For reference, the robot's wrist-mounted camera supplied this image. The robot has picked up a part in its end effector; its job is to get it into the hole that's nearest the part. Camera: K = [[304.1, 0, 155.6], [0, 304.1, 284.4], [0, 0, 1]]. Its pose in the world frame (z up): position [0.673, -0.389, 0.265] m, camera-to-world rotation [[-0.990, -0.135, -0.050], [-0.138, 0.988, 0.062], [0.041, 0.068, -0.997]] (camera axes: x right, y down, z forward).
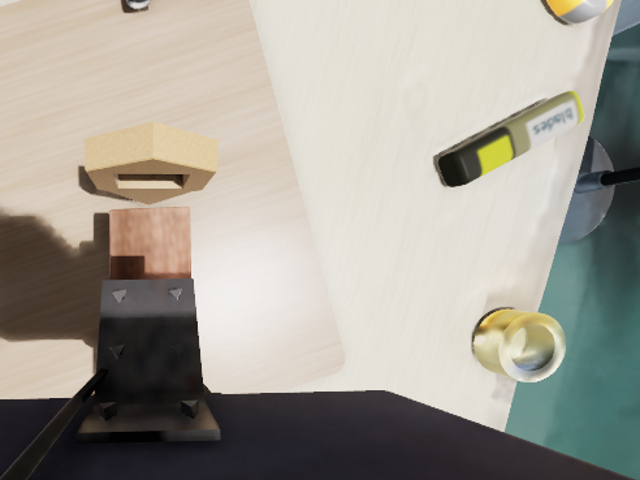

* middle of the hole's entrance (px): [151, 181]
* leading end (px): [152, 215]
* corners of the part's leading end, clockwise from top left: [109, 208], [190, 205], [189, 221], [121, 223]
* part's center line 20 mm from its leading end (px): [152, 252]
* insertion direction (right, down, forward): [0.00, -1.00, -0.07]
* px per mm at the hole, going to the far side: 0.5
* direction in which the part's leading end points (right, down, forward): [-0.01, -1.00, 0.04]

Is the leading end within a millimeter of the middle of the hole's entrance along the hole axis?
no
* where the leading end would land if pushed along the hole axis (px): [152, 175]

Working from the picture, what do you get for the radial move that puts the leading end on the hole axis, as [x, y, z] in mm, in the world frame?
[0.3, 0.0, -12.8]

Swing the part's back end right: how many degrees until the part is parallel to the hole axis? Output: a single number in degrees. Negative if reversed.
0

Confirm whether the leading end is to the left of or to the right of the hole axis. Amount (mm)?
right, 0.7 mm

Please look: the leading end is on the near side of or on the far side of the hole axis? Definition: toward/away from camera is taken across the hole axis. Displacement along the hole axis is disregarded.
near side

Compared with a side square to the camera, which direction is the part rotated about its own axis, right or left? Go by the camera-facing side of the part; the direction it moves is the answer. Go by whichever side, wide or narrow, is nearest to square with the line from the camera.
left

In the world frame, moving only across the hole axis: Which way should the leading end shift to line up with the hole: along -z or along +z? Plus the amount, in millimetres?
Can't tell exactly from this view: somewhere between 22.0 mm -z and 10.0 mm -z. I'd look again from closer, or from another side.

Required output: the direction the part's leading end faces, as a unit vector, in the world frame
[0.14, -0.98, -0.11]

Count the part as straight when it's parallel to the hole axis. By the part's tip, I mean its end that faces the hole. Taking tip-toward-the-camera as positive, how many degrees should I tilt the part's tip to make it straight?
6 degrees

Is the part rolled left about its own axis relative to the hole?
yes
